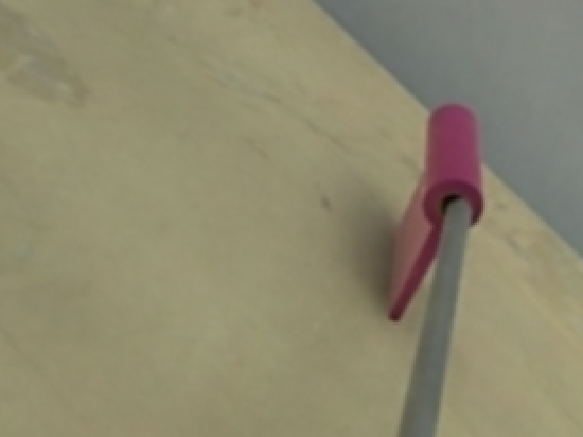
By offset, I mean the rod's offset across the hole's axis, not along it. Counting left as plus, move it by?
2 mm
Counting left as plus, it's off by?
-2 mm
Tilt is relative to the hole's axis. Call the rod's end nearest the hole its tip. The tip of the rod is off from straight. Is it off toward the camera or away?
away
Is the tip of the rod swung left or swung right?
It's swung right.
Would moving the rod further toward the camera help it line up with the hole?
No
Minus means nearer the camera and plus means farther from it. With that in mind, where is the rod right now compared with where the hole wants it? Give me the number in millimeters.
-3 mm
